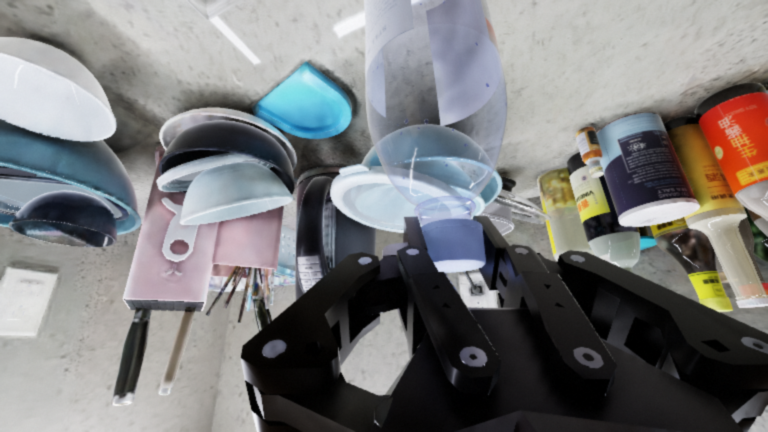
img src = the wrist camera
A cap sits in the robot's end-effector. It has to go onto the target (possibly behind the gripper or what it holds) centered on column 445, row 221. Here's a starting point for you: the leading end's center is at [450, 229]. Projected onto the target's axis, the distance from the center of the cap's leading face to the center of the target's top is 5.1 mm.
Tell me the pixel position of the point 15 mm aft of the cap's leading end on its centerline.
[452, 259]
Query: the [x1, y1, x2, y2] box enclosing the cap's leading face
[419, 218, 482, 238]
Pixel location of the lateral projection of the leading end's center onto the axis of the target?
[446, 230]
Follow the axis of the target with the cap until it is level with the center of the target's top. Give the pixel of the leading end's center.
[449, 219]
